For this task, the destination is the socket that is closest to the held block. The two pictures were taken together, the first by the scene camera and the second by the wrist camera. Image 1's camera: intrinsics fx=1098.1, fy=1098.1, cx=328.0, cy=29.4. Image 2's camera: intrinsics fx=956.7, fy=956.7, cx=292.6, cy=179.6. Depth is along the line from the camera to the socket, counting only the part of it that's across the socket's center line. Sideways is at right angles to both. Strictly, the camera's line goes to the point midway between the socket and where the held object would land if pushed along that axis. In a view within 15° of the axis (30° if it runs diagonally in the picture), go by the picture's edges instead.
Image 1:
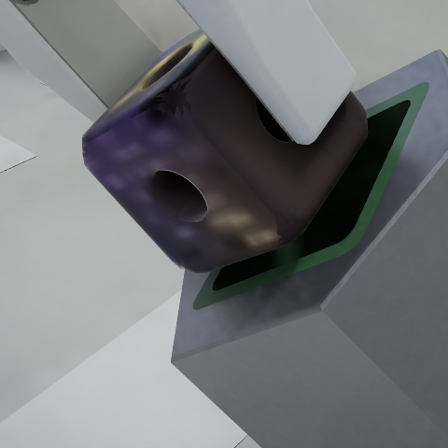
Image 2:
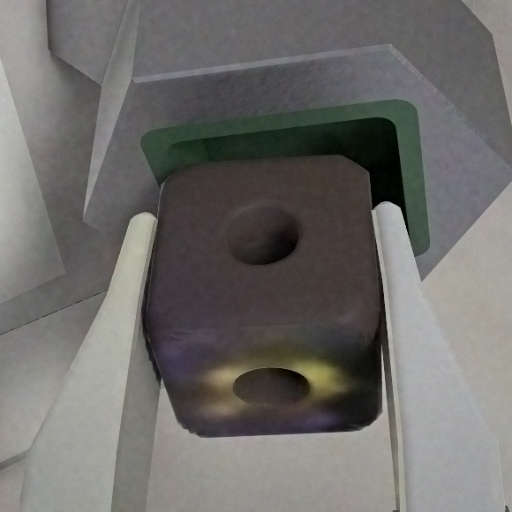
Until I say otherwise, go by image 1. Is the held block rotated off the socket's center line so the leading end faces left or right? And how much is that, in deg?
Left, 2.8 degrees

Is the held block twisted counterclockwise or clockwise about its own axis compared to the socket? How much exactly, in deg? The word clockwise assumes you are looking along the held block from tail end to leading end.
Clockwise, 4.9 degrees

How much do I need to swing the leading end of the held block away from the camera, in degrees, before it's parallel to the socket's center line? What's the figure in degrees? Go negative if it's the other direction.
+2.7

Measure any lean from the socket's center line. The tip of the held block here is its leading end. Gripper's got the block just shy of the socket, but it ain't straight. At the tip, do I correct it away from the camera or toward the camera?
Away

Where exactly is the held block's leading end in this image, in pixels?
(285, 203)

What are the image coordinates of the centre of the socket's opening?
(312, 193)

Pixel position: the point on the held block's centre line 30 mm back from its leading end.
(182, 84)

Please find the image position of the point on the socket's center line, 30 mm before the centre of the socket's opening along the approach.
(204, 81)

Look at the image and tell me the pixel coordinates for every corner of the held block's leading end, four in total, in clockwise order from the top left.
(273, 168), (382, 122), (300, 246), (188, 283)

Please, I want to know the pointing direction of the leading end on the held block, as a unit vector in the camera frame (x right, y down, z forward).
[0.62, 0.76, 0.21]

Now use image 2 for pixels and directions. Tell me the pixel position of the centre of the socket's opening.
(295, 199)

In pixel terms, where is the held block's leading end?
(273, 217)

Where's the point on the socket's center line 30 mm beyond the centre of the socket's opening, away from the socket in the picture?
(299, 351)

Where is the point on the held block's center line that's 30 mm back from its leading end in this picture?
(271, 364)

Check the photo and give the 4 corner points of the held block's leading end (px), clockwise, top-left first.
(162, 158), (365, 146), (369, 269), (194, 278)

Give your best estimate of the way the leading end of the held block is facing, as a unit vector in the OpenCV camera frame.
[-0.01, -0.74, 0.67]

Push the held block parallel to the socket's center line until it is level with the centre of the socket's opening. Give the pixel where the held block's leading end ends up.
(273, 209)

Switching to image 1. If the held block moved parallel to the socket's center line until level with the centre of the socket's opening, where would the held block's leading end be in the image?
(291, 209)
